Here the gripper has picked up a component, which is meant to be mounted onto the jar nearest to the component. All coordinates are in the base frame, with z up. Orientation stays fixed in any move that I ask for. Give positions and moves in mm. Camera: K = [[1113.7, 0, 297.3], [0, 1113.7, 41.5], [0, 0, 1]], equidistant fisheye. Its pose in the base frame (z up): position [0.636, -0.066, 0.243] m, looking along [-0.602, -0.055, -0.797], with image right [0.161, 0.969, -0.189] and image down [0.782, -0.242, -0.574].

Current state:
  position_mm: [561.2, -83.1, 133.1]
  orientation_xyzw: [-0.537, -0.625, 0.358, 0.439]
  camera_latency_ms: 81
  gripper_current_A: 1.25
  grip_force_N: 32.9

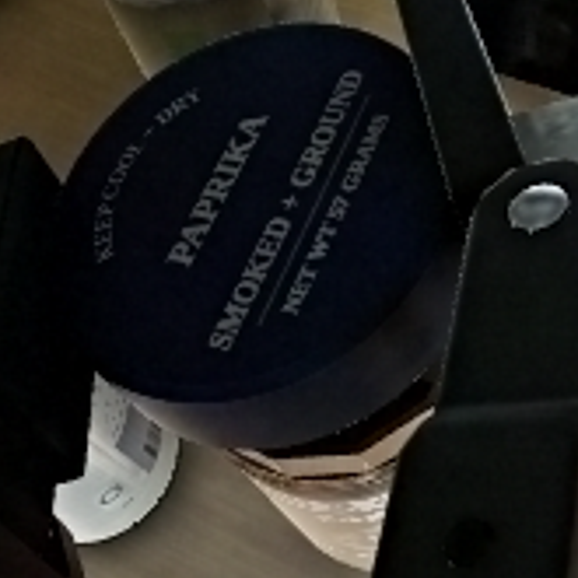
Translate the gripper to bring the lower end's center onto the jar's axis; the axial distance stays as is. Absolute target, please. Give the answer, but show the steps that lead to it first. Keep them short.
Now at [561.2, -83.1, 133.1]
Move by [-2.2, 0.1, 0.0]
x: 561.2 - 2.2 = 559.0
y: -83.1 + 0.1 = -83.0
z: 133.1 + 0.0 = 133.1
=> [559.0, -83.0, 133.1]
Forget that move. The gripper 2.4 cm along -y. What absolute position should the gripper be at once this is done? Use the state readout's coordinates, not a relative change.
[561.2, -107.1, 133.1]
